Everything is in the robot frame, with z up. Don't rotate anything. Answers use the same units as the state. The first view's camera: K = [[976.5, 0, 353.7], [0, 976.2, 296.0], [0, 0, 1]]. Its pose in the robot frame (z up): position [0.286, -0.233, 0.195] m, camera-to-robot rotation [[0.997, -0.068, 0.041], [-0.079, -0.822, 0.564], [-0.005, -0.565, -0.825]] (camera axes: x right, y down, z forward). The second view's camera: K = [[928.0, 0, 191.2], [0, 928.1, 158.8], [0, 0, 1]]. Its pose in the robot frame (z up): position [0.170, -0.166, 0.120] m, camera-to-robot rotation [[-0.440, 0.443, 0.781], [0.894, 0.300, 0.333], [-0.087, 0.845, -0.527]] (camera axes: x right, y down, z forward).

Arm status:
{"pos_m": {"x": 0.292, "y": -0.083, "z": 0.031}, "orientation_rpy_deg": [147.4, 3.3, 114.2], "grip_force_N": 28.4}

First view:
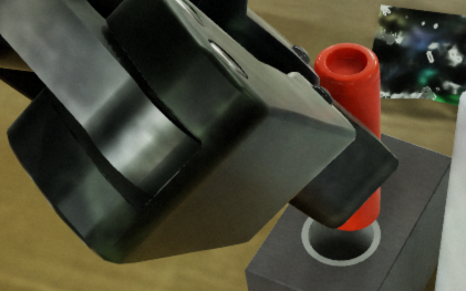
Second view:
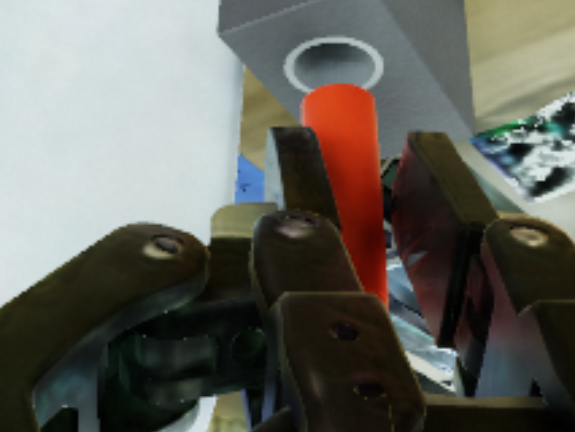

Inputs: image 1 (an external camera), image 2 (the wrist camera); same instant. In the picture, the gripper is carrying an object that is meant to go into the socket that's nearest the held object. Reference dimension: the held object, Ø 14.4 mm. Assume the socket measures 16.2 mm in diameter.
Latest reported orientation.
[147.4, 3.3, 114.2]
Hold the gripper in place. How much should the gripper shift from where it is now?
{"x": 0.000, "y": 0.000, "z": 0.000}
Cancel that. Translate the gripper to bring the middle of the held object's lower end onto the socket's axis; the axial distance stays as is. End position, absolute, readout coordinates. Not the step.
{"x": 0.289, "y": -0.086, "z": 0.031}
